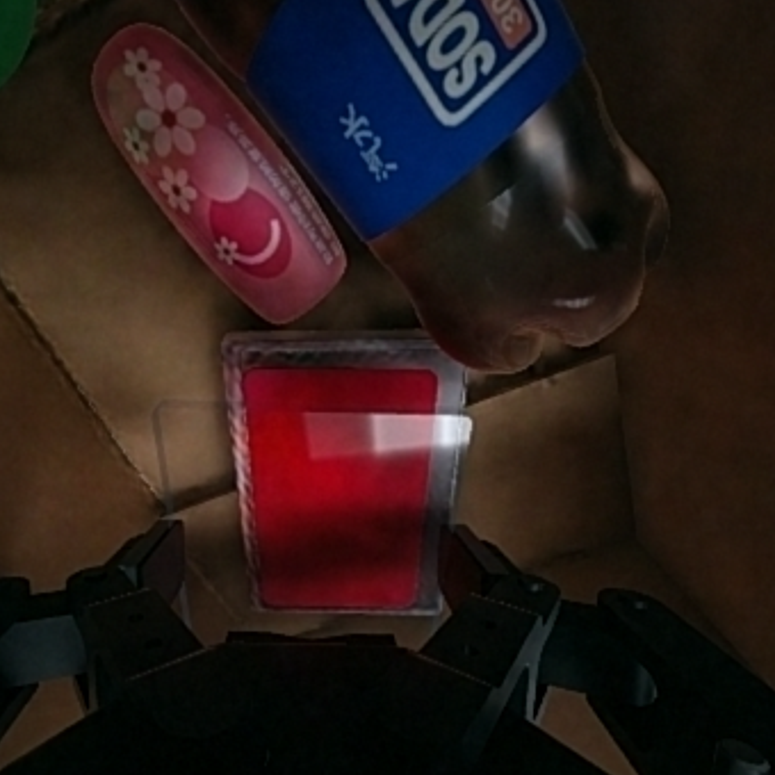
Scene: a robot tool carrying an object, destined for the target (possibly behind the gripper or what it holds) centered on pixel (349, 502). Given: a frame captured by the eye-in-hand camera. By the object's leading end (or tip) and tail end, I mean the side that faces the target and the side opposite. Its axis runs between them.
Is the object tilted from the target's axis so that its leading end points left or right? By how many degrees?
0°
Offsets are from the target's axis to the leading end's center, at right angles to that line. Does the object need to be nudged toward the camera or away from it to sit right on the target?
Toward it
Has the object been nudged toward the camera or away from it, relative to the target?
Away from it
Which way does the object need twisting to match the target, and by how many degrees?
Counterclockwise, 2°
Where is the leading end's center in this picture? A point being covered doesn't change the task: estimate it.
(313, 581)
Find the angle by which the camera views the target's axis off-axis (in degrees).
37°
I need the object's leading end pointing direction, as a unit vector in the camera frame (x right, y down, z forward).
[0.02, -0.46, 0.89]
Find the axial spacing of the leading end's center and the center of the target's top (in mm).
33.7 mm
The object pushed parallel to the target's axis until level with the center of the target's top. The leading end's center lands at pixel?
(314, 516)
